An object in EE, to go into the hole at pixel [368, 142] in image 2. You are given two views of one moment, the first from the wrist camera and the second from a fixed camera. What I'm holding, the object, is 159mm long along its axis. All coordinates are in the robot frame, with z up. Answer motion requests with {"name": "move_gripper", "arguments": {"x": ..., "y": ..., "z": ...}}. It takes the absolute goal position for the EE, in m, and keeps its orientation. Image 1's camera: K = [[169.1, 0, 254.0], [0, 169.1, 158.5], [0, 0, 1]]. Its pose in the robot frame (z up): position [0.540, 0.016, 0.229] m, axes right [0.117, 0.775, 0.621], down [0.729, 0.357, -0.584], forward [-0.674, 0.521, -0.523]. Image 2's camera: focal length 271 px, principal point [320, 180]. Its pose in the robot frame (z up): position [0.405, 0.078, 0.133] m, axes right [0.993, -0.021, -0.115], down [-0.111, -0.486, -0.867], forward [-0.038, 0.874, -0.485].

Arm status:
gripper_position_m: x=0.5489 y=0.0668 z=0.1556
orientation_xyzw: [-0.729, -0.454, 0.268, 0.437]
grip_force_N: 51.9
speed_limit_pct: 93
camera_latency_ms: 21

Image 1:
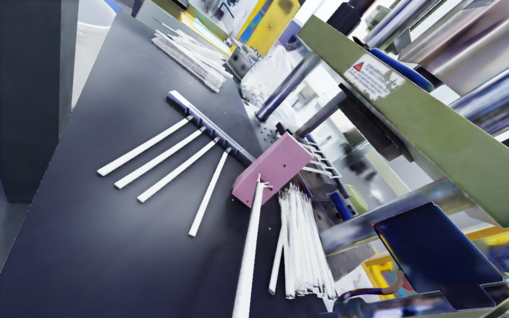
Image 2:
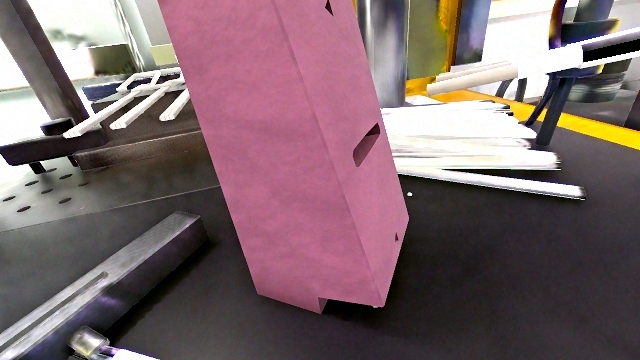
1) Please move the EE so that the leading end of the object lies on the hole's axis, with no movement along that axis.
{"name": "move_gripper", "arguments": {"x": 0.5562, "y": 0.0743, "z": 0.1429}}
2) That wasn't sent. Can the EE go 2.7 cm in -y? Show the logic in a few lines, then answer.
Now at x=0.5489 y=0.0668 z=0.1556
Move by x=0.0000 y=-0.0270 z=0.0000
x: 0.5489 + 0.0000 = 0.5489
y: 0.0668 - 0.0270 = 0.0398
z: 0.1556 + 0.0000 = 0.1556
So: {"name": "move_gripper", "arguments": {"x": 0.5489, "y": 0.0398, "z": 0.1556}}
